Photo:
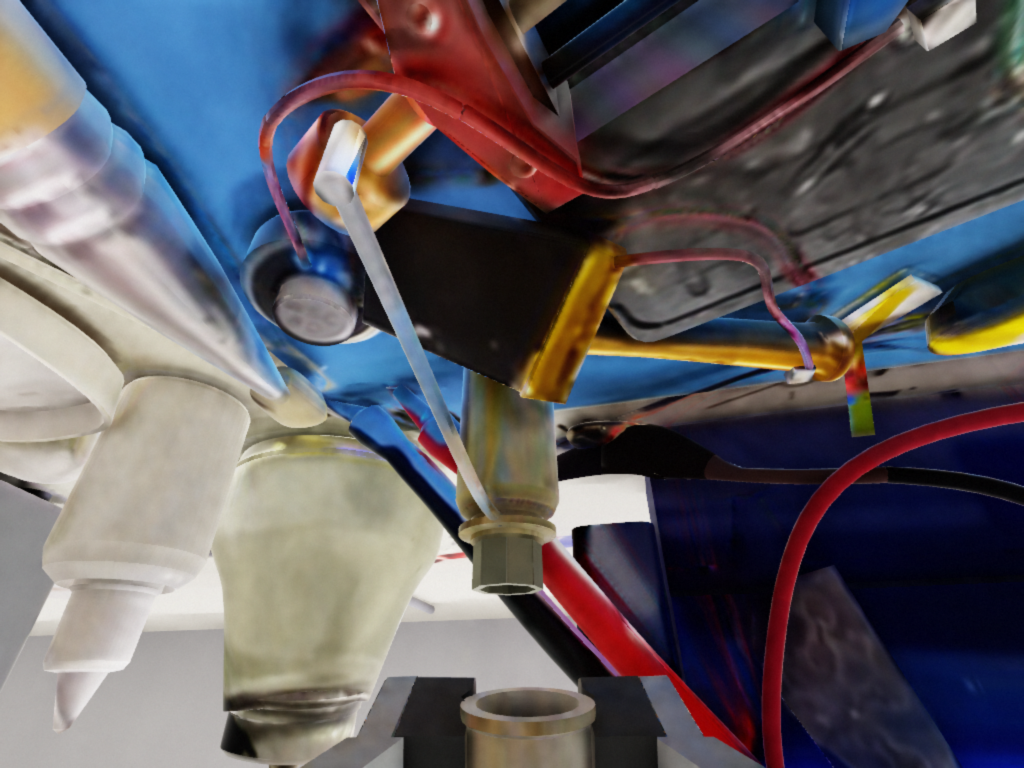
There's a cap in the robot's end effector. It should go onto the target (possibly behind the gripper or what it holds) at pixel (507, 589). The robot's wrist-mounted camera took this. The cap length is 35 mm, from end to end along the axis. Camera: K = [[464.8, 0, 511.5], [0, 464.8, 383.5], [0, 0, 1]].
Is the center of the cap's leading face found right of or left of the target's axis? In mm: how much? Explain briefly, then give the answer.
Leading end at (527,702), target at (507,589)
Gap along the axis ≈ 17.5 mm
Pushed straight on, it lands at (525,575)
Its miss has a component of 17.6 px right
Scale that way ≈ 5.55 px/mm
Offset = 17.6 / 5.55 = 3.2 mm
Final answer: right, 3.2 mm
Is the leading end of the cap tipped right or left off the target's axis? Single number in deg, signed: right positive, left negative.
0
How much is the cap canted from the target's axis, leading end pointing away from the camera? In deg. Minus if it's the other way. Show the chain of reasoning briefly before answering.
If it were straight, the cap would be seen about 92° from end-on
It's seen about 102° from end-on
Its tail end leans 102 - 92 = 10° away from the camera, so its leading end points toward the camera
Final answer: -10
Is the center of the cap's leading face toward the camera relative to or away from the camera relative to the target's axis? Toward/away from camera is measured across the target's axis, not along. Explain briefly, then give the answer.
Leading end at (527,702), target at (507,589)
Gap along the axis ≈ 17.5 mm
Pushed straight on, it lands at (525,575)
Its miss has a component of 14.2 px toward the camera
Scale that way ≈ 0.99 px/mm
Offset = 14.2 / 0.99 = 14.3 mm
Final answer: toward
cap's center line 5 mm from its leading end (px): (528,743)
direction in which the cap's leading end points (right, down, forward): [-0.01, -0.93, 0.38]
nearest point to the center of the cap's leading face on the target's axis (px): (507,699)
